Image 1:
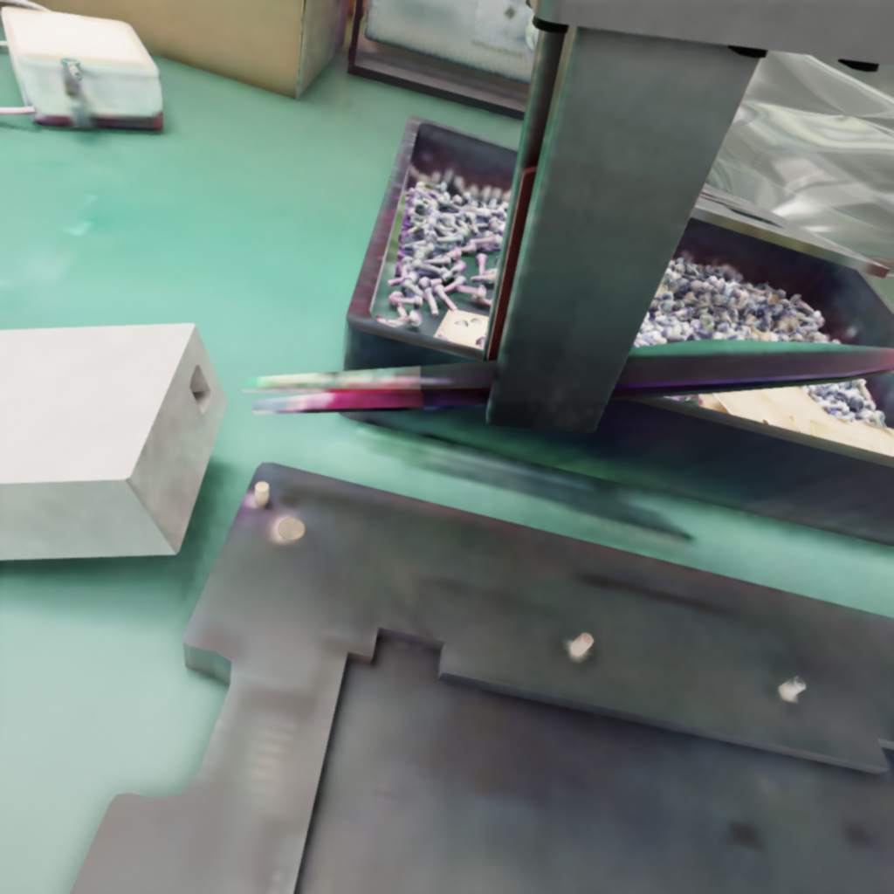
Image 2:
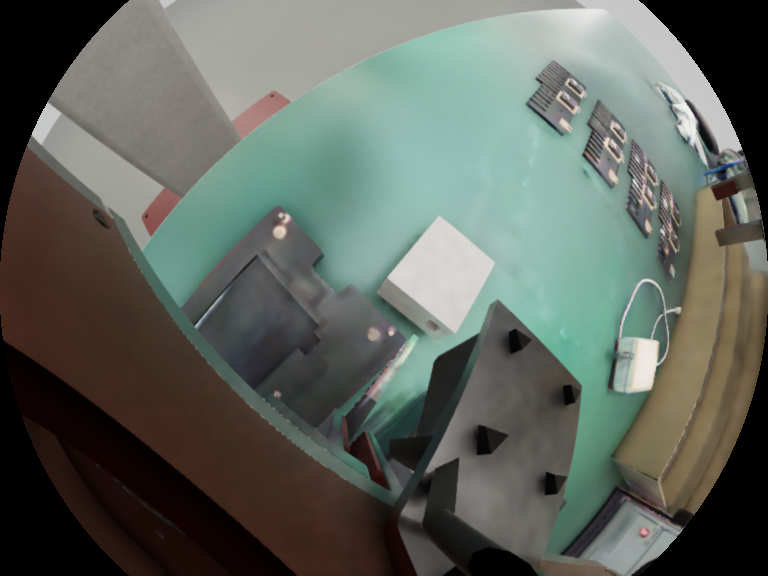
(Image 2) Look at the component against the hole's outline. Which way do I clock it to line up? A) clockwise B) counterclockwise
A

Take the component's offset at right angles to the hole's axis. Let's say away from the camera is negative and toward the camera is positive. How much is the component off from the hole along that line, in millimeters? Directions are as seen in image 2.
+2.9 mm

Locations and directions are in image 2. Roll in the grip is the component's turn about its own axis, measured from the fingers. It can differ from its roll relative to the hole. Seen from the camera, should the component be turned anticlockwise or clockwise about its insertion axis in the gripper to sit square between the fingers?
Clockwise

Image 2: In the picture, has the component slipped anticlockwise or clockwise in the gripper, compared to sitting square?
anticlockwise

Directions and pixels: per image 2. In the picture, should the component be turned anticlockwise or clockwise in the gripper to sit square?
clockwise

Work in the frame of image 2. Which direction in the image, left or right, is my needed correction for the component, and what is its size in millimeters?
Right, 4.4 mm

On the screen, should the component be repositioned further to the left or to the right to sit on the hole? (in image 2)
It should be repositioned further to the right.

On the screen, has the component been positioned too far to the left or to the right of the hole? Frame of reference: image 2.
It has been positioned too far to the left.
